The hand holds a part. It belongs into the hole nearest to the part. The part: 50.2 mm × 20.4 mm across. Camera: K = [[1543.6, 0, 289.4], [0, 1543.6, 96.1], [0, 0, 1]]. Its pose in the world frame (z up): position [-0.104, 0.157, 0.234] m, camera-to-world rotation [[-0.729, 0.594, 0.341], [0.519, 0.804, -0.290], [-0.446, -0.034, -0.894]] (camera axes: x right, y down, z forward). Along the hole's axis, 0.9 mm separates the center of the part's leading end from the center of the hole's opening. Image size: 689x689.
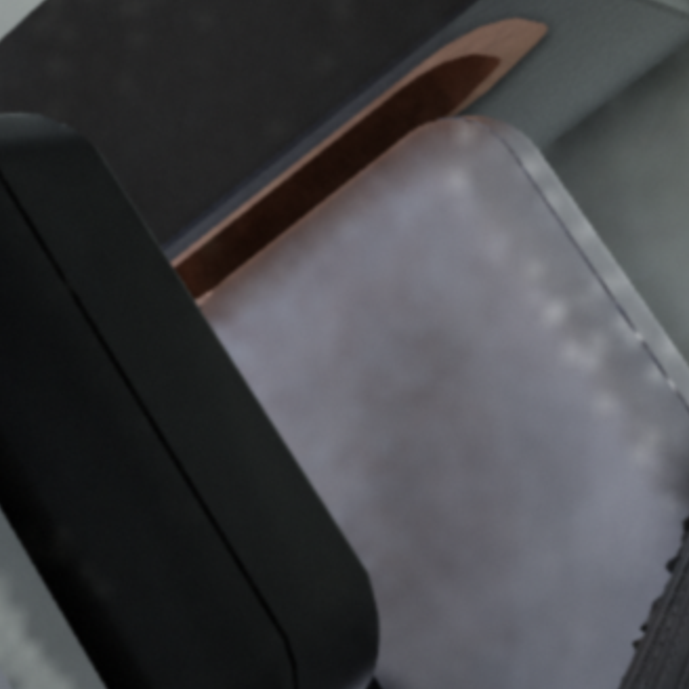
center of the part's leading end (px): (325, 206)
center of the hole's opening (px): (316, 187)
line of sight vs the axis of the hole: 77°
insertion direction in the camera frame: [-0.52, -0.80, 0.29]
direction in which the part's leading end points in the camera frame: [-0.52, -0.81, 0.29]
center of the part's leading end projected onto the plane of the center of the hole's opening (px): (321, 200)
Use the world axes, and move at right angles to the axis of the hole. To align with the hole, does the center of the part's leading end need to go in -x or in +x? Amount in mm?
2.8 mm -x
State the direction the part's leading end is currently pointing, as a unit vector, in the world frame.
[0.00, -1.00, 0.00]
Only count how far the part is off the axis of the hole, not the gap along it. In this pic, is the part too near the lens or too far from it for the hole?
Too far
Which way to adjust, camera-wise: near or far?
Near.
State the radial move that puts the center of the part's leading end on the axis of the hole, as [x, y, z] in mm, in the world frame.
[-2.8, 0.0, 6.5]
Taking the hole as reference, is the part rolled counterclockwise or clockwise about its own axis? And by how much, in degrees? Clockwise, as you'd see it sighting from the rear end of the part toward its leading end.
3° counterclockwise
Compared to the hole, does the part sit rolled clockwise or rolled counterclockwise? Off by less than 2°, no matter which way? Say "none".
counterclockwise
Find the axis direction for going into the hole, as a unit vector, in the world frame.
[0.00, -1.00, 0.00]
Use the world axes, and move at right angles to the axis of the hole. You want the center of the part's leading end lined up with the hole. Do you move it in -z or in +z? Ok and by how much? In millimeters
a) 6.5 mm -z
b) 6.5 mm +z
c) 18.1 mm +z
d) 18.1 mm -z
b
